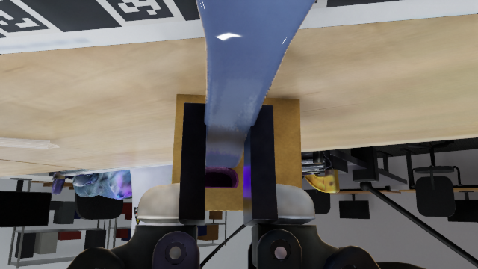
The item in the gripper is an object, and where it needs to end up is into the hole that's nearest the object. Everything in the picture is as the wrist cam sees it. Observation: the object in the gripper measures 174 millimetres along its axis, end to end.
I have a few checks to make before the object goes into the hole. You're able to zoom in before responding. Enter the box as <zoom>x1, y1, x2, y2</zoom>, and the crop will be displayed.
<zoom>170, 110, 270, 210</zoom>
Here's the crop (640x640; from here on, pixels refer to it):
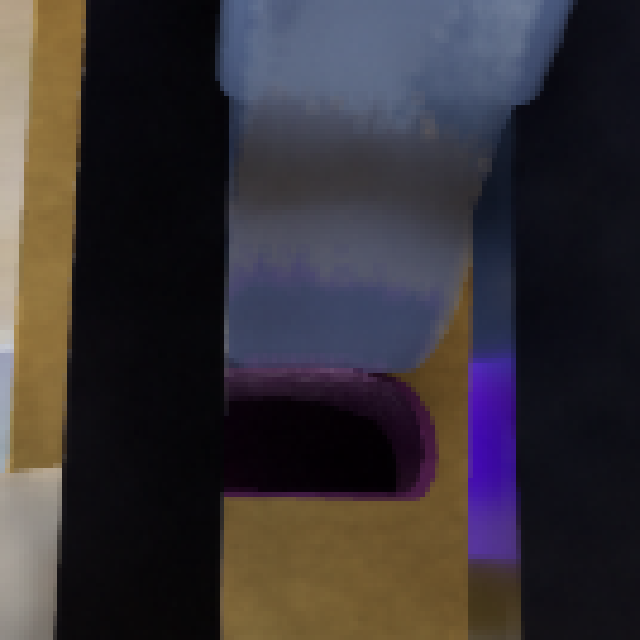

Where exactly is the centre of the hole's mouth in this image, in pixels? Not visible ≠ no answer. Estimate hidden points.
[275, 424]

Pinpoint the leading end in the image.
[314, 352]

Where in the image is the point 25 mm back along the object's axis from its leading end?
[330, 274]

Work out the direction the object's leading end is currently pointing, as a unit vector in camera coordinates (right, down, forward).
[-0.10, 0.31, 0.95]

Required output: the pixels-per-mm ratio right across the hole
12.4

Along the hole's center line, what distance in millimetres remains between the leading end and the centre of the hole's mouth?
Unclear from nearly end-on: probably 0 to 6 mm. A look from the side would settle it.

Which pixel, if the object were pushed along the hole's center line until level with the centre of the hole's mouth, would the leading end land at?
[314, 355]

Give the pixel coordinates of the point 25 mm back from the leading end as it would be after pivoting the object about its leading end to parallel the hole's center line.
[324, 308]

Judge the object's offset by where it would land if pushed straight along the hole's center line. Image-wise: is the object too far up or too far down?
Too far up

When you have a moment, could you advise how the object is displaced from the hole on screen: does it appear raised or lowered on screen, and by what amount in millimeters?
Raised, 5.7 mm

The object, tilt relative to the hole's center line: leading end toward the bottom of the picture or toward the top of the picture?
Down

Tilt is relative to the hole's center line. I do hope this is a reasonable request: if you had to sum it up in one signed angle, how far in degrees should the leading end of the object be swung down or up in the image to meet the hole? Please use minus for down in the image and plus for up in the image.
+5.5°

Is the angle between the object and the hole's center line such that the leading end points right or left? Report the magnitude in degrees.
0.9° left

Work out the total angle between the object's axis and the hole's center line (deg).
5.6
